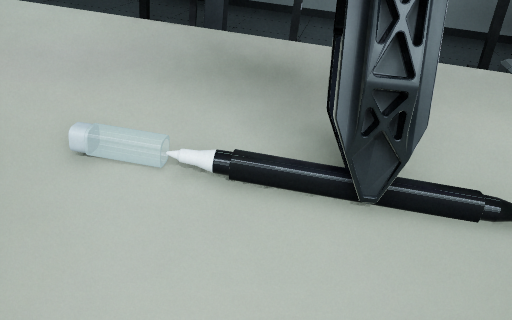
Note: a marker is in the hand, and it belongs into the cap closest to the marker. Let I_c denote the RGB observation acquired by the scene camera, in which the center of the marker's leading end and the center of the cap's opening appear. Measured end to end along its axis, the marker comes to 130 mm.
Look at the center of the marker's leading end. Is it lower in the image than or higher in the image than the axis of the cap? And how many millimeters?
0 mm

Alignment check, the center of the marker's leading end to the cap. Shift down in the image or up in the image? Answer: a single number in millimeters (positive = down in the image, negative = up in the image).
0

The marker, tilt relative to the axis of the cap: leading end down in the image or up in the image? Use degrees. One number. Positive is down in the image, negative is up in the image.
0
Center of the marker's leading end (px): (165, 152)
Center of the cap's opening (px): (164, 151)
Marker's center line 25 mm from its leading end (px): (236, 164)
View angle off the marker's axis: 75 degrees
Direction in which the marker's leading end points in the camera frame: [-0.98, -0.17, 0.07]
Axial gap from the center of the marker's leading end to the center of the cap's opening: 0 mm
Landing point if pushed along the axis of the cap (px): (164, 152)
